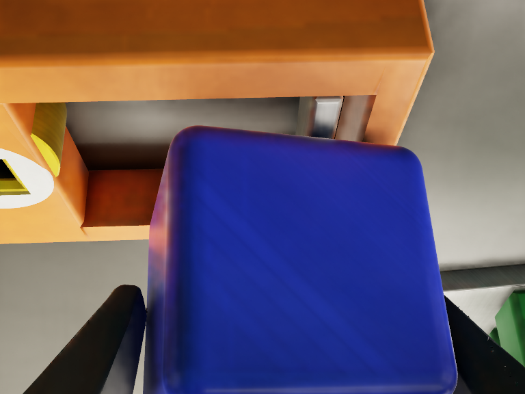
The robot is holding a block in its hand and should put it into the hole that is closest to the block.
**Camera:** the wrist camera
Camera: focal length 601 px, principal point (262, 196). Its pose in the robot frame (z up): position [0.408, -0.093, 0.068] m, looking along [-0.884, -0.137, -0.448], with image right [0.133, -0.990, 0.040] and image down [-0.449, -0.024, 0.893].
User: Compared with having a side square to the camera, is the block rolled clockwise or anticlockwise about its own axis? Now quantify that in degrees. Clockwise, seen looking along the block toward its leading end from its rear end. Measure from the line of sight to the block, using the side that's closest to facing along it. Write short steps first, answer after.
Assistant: Across its leading end, its midline runs from (164, 173) to (371, 189)
Square to the camera, that would run from (165, 187) to (380, 175)
So it's rolled about 17° clockwise
Final answer: 17° clockwise

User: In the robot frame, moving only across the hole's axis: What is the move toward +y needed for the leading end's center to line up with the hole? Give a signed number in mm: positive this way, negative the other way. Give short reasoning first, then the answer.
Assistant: Move to the right ≈ -12.8 mm, along [0.11, -0.99, 0.00]
Move away from the viewer ≈ 0.7 mm, along [-0.99, -0.11, 0.00]
y: -12.8 × -0.99 + 0.7 × -0.11 = 12.6 mm
Final answer: 12.6

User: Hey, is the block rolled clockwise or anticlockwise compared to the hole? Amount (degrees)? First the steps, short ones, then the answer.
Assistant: Across its leading end, its midline runs from (164, 173) to (371, 189)
Matched to the hole, that would run from (164, 185) to (379, 178)
So it's rolled about 14° clockwise
Final answer: 14° clockwise

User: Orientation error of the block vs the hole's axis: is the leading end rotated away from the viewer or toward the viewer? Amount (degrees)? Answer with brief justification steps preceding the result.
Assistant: Leading end at (272, 181)
30 mm back along its center line: (282, 349)
If it were straight, that would be at (281, 348)
The difference has a component of 1.5 px away from the viewer
At about 1.44 px/mm, that's 1.5 / 1.44 = 1.0 mm
Its rear end leans asin(1.0 / 30) = 2° that way, so its leading end points toward the viewer
Final answer: 2° toward

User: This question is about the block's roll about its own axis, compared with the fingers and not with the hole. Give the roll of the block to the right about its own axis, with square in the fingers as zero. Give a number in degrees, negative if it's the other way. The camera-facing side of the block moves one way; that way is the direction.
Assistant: 12

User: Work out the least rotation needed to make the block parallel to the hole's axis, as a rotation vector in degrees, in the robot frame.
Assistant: [0, 2, 0]

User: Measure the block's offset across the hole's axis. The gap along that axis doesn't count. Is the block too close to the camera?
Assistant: Yes.

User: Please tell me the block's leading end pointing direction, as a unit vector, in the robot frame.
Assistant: [0.04, 0.01, -1.00]

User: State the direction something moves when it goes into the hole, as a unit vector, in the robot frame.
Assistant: [0.00, 0.00, -1.00]

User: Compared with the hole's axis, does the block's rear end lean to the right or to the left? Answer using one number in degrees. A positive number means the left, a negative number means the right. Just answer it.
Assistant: 0

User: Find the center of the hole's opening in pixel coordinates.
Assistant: (202, 172)

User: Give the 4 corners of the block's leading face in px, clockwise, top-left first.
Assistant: (179, 115), (420, 140), (335, 226), (153, 215)

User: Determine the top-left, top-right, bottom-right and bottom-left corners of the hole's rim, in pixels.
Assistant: (5, 105), (373, 96), (336, 218), (81, 226)

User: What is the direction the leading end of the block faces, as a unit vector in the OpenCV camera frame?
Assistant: [-0.04, -0.91, 0.42]

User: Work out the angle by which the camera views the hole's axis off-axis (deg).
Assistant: 61

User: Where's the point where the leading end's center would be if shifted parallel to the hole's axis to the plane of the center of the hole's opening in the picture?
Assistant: (272, 169)

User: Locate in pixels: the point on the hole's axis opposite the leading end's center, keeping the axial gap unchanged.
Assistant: (202, 185)

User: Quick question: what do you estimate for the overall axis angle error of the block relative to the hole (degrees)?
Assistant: 2
